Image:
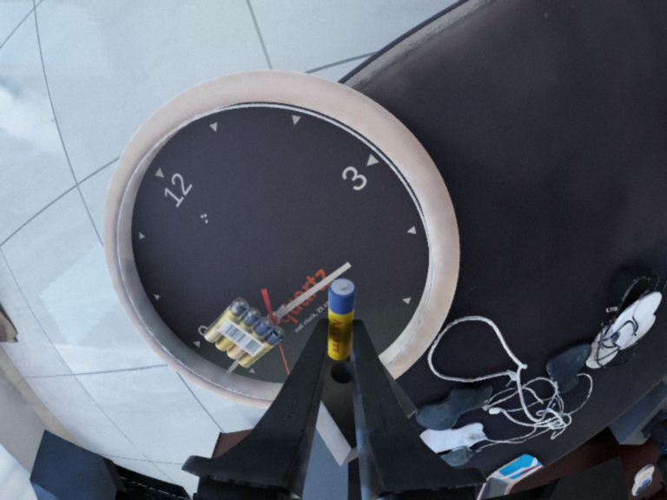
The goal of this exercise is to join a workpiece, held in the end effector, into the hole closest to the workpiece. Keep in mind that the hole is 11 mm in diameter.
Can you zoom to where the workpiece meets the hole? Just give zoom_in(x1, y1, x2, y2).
zoom_in(290, 290, 390, 390)
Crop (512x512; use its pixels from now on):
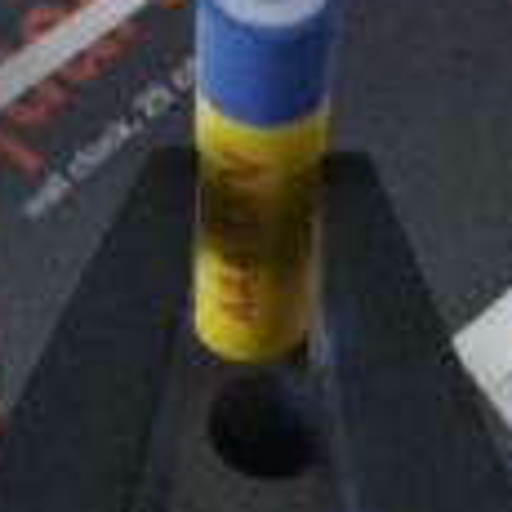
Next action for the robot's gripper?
Swing the workpiece's tail end 4° to the right and 3° nearer to the camera, pivoting on its leading end. Shift the workpiece 3.8 mm to the right and 9.0 mm nearer to the camera. Then guide it straight in.
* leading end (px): (250, 318)
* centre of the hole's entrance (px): (269, 425)
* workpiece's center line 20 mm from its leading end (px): (258, 183)
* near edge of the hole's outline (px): (257, 479)
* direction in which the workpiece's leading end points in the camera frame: [-0.02, 0.79, 0.61]
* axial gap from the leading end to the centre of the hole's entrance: 2.7 mm
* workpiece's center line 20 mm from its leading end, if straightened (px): (274, 198)
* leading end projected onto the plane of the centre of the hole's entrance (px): (247, 333)
